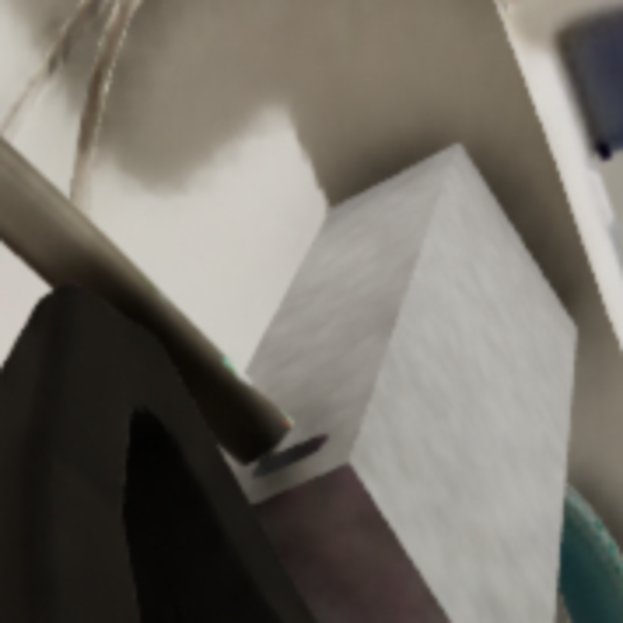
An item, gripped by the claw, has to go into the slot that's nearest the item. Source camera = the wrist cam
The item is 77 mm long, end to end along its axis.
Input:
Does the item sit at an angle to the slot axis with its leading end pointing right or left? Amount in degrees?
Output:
15° right

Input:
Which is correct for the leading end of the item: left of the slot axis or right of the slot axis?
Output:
left

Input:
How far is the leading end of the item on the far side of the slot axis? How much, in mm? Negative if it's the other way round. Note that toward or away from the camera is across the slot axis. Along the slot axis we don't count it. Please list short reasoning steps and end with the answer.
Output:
Leading end at (273, 449), slot at (289, 456)
Gap along the axis ≈ 0.1 mm
Pushed straight in, it lands at (274, 450)
Its miss has a component of 13.5 px away from the camera
Scale that way ≈ 3.2 px/mm
Offset = 13.5 / 3.2 = 4.2 mm
Answer: 4.2

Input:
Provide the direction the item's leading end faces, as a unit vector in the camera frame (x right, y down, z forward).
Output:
[0.73, 0.68, 0.05]

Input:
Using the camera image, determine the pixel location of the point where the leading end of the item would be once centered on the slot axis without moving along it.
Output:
(289, 455)

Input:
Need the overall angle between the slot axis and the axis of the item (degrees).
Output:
15
